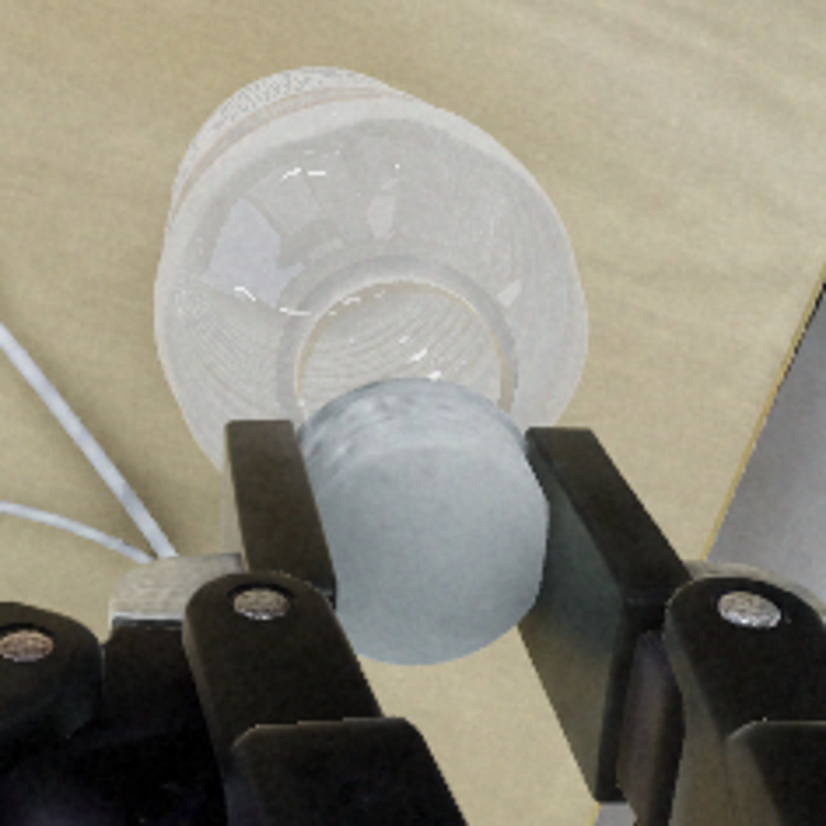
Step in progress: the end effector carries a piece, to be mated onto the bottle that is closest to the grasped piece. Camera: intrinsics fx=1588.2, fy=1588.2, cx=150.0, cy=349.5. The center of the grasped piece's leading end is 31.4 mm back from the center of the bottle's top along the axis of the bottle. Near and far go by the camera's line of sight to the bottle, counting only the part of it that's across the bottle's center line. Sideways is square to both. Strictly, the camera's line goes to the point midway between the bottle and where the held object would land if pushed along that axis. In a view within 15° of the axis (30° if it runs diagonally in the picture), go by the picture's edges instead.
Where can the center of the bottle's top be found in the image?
[398, 380]
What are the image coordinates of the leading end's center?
[402, 501]
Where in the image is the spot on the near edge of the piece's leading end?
[352, 388]
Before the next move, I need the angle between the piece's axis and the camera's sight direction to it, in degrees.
28°
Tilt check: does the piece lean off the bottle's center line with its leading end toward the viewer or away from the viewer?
Toward
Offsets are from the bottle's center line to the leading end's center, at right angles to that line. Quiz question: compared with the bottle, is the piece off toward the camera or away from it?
Away from it
